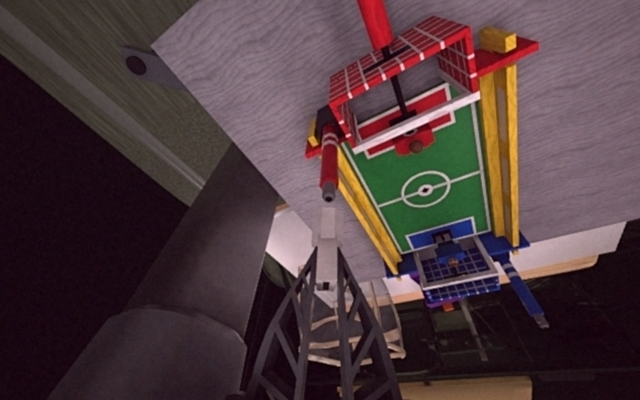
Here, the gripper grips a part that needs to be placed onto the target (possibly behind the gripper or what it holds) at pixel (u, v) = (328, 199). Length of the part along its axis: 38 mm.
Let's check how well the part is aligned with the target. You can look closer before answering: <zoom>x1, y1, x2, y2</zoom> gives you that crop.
<zoom>290, 160, 400, 270</zoom>
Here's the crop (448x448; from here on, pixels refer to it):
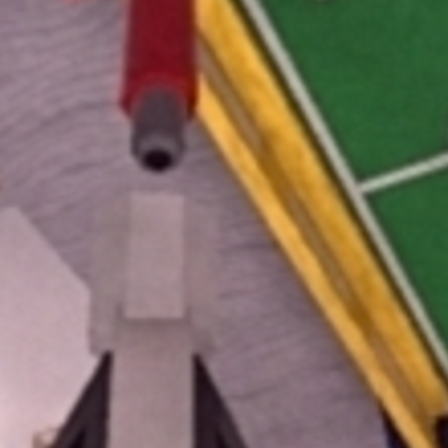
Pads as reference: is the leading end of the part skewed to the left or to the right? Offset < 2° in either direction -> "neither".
neither
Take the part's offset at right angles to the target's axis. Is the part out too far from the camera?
No
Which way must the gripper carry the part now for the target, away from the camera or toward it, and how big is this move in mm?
Away from the camera, 3.5 mm.
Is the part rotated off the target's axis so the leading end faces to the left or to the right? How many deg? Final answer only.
0°
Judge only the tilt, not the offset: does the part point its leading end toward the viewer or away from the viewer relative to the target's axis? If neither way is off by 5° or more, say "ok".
toward
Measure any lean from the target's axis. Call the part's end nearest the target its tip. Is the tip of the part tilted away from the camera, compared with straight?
No
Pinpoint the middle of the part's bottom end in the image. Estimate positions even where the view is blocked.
[155, 222]
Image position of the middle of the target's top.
[158, 159]
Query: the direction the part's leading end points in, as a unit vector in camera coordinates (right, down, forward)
[0.05, -0.83, 0.56]
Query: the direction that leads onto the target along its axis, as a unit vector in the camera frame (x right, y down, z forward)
[0.04, -0.67, 0.74]
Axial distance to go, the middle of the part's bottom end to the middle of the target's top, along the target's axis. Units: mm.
16.7 mm
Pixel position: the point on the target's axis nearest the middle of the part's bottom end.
[156, 240]
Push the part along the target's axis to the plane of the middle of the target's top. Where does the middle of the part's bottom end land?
[157, 141]
